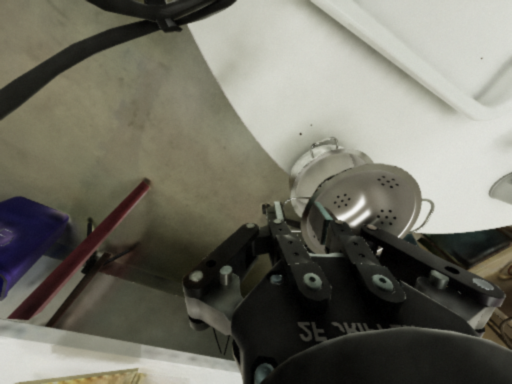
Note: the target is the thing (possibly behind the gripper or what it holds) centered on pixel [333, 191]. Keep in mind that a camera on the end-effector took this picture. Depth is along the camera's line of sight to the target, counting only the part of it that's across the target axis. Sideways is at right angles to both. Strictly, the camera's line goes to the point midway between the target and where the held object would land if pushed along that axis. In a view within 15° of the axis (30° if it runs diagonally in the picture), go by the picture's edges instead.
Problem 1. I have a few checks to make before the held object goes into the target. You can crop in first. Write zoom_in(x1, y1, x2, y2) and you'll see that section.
zoom_in(240, 90, 390, 240)
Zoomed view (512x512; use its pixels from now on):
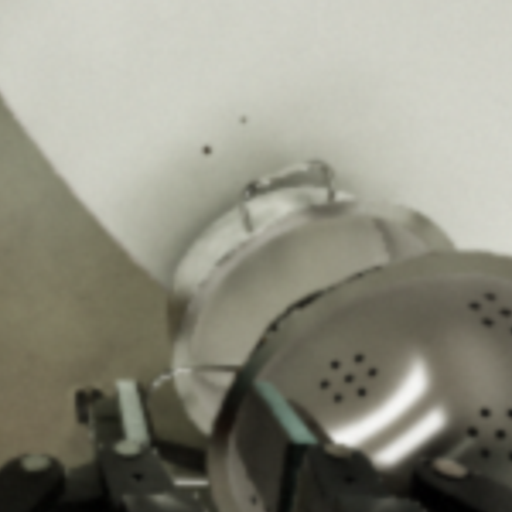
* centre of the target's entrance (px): [319, 345]
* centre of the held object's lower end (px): [338, 367]
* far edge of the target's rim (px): [384, 416]
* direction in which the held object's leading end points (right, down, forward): [-0.01, -0.44, 0.90]
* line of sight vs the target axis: 41°
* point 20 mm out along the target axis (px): [348, 377]
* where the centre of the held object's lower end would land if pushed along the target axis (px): [312, 338]
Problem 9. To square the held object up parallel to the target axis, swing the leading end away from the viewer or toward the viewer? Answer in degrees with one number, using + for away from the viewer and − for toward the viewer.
-6
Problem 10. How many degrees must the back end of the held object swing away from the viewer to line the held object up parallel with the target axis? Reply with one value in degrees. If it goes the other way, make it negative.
6
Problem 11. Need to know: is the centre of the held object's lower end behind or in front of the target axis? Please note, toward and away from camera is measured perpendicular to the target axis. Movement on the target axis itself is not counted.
in front
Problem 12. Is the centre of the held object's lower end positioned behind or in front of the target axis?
in front
